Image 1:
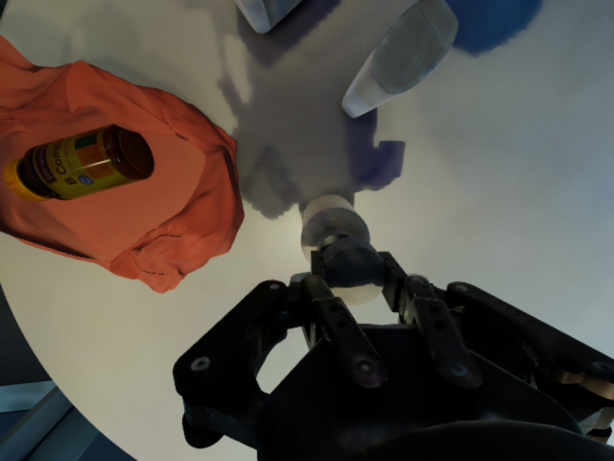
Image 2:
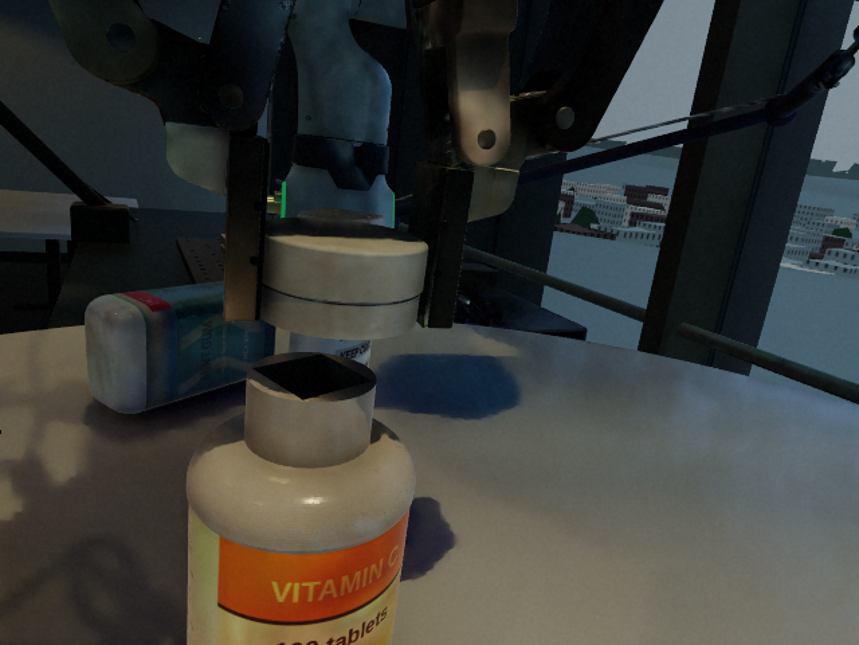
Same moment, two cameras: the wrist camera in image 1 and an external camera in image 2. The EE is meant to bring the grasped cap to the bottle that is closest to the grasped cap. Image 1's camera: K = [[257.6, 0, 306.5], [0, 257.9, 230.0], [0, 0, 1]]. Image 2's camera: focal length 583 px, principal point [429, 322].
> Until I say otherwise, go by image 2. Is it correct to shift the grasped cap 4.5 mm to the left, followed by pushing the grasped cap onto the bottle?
Yes. It's already straight, so go ahead.
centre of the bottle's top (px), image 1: [339, 254]
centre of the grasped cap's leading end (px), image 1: [349, 263]
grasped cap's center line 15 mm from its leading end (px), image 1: [353, 274]
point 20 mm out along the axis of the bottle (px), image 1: [343, 266]
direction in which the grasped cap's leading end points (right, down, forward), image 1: [0.00, -0.33, 0.95]
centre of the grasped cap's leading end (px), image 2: [337, 311]
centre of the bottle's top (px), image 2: [313, 374]
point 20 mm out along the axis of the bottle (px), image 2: [319, 295]
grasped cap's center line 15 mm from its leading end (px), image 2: [342, 250]
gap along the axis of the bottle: 16.2 mm
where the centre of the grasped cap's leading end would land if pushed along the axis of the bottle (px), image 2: [331, 374]
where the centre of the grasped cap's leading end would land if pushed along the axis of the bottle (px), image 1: [345, 254]
